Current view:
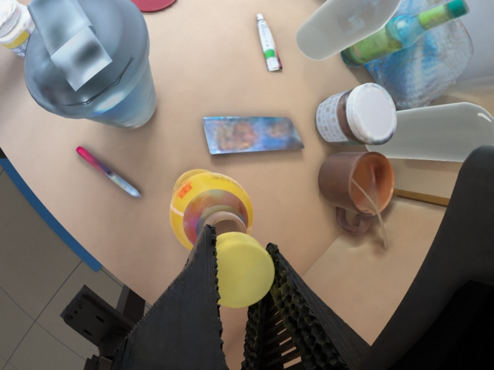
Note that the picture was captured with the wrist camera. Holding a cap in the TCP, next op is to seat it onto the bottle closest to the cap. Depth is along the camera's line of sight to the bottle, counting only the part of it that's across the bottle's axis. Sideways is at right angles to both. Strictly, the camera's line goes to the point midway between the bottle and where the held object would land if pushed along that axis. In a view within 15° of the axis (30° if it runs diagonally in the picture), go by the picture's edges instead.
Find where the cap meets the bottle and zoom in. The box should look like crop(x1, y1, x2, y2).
crop(160, 190, 280, 310)
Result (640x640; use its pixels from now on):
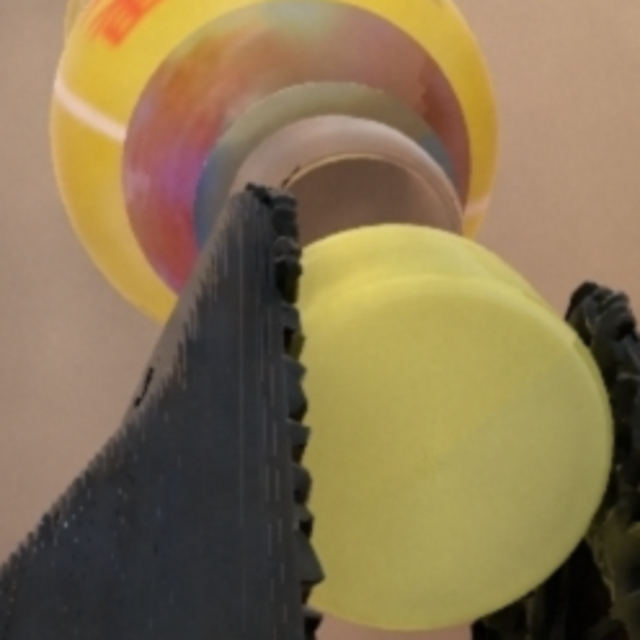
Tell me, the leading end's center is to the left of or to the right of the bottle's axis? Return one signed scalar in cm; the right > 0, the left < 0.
-0.46
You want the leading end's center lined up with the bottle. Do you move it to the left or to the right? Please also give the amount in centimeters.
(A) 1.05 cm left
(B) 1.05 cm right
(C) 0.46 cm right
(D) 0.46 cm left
C
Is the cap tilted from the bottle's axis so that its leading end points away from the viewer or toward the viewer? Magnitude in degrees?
Away, 5°
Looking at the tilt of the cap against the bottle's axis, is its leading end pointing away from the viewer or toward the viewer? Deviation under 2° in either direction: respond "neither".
Away
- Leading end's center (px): [388, 394]
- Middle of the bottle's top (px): [354, 253]
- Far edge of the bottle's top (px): [409, 340]
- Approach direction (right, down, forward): [-0.28, -0.10, 0.96]
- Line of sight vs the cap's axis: 22°
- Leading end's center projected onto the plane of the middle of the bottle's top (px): [316, 270]
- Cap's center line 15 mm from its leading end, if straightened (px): [433, 470]
